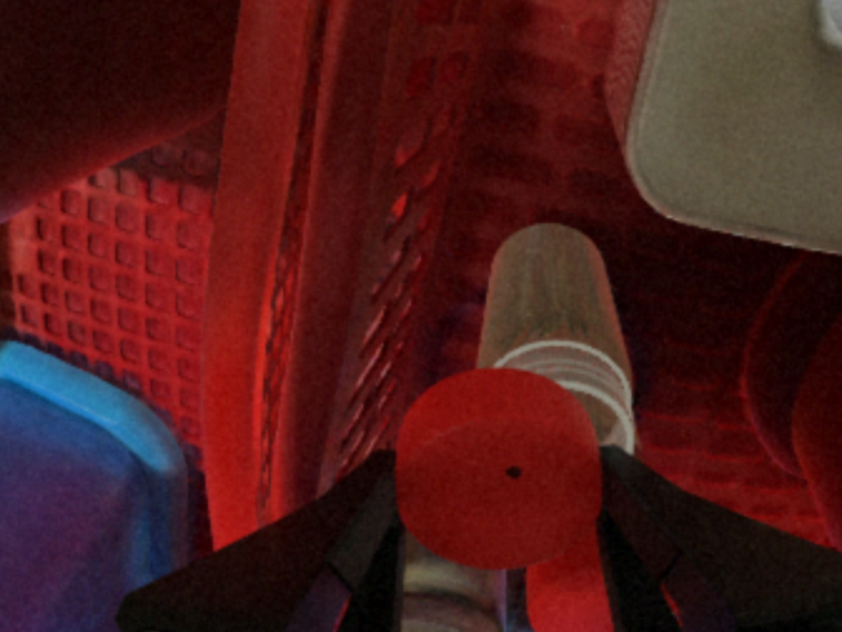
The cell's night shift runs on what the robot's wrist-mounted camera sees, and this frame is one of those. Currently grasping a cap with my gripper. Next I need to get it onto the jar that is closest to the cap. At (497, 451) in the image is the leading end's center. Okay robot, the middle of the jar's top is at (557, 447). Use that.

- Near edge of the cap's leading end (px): (495, 366)
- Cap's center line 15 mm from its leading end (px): (499, 496)
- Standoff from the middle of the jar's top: 4 mm
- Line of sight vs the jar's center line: 38 degrees

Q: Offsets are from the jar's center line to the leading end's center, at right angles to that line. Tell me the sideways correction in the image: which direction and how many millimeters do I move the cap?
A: Right, 13 mm

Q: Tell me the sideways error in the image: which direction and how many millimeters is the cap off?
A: Left, 13 mm

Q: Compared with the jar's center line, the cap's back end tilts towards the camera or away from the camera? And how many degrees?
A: Towards, 1 degree
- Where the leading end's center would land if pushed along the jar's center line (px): (498, 440)

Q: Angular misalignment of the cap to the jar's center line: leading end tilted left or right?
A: Left

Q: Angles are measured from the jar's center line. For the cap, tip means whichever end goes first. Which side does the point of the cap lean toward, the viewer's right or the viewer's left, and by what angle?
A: The viewer's left, 4°
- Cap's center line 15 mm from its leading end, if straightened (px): (494, 497)

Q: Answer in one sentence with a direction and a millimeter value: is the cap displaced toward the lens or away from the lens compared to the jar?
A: It is displaced 2 mm toward the lens.

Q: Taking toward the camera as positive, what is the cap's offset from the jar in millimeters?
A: 2 mm
